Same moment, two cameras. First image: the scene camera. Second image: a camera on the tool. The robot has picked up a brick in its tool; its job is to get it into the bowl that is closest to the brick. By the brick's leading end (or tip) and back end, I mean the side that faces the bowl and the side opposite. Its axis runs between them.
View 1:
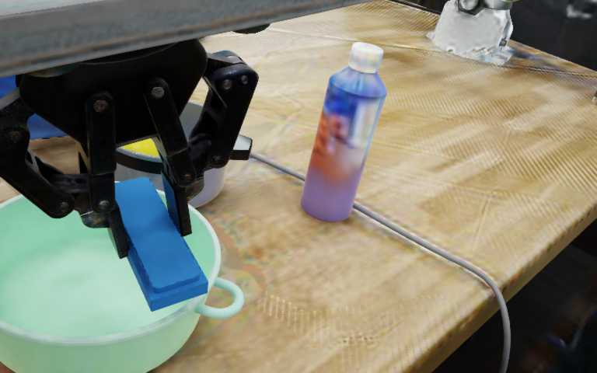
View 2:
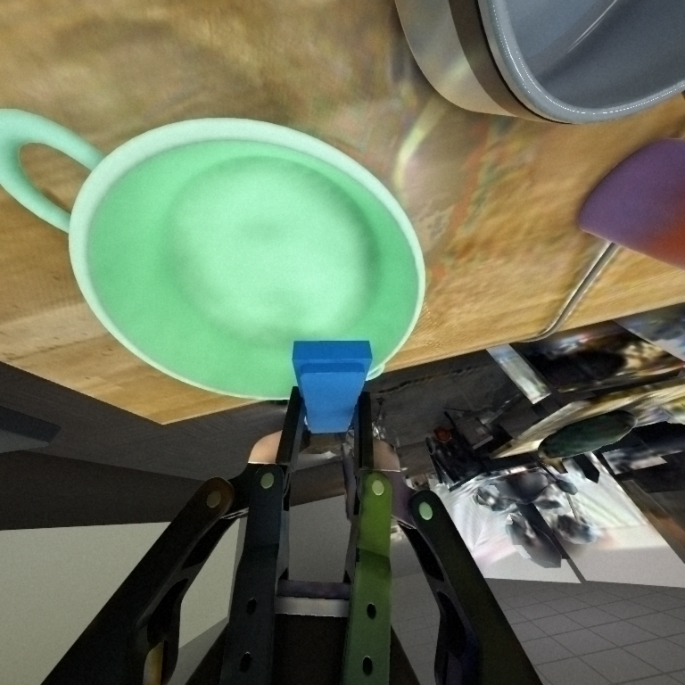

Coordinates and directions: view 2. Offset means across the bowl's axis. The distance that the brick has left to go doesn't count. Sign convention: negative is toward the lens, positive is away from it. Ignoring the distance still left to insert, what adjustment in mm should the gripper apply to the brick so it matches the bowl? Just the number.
-31
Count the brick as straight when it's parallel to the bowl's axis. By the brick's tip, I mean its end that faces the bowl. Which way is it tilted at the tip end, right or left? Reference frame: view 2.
right
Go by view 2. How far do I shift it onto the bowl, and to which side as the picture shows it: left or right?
23 mm to the left
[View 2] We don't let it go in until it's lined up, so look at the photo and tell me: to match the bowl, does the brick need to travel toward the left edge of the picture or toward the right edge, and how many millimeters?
Toward the left edge, 23 mm
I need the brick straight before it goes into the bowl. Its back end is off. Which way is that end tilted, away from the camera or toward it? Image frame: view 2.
Away from the camera.
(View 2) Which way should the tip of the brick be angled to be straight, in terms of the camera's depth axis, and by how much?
Away from the camera, 4.7°
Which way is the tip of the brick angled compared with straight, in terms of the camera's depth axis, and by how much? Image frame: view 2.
Toward the camera, 4.7°
